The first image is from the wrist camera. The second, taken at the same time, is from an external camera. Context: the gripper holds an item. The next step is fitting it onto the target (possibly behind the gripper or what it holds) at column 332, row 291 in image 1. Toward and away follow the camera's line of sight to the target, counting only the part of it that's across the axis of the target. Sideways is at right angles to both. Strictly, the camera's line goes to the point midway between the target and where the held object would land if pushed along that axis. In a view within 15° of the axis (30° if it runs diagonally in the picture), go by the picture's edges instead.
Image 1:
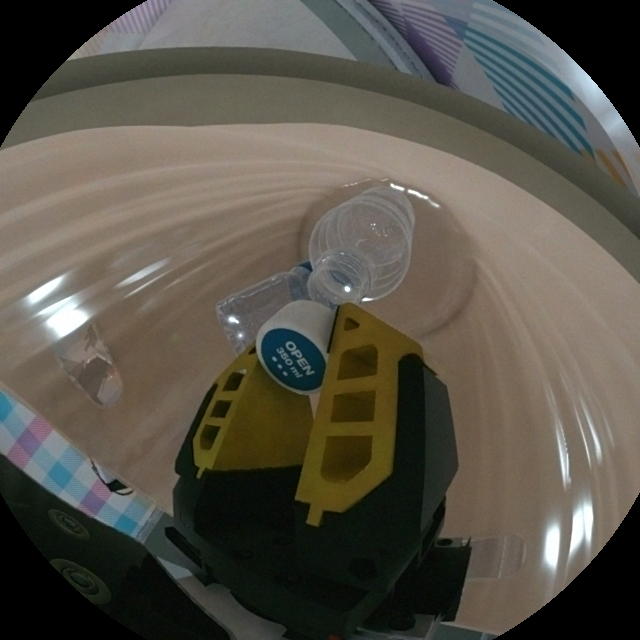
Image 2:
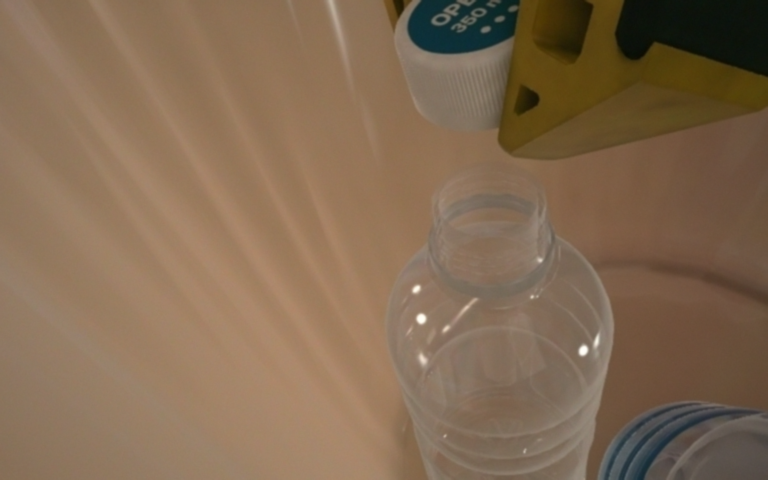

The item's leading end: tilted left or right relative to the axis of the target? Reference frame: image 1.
Right
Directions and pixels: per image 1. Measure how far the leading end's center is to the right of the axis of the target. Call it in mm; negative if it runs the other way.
3
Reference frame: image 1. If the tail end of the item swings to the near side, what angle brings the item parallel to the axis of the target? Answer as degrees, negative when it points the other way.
-6.4
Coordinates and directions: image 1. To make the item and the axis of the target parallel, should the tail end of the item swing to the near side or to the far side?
Far side
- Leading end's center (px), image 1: (311, 338)
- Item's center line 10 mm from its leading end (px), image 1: (298, 353)
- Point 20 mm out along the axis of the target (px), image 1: (316, 316)
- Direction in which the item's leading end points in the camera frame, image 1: [0.40, -0.44, 0.80]
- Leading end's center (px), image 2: (489, 76)
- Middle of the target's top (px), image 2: (487, 198)
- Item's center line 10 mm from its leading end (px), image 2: (479, 32)
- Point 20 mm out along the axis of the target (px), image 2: (483, 129)
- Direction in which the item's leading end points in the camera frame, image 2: [0.31, 0.60, 0.74]
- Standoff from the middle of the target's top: 31 mm
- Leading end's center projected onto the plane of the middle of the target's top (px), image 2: (495, 190)
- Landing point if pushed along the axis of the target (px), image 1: (338, 296)
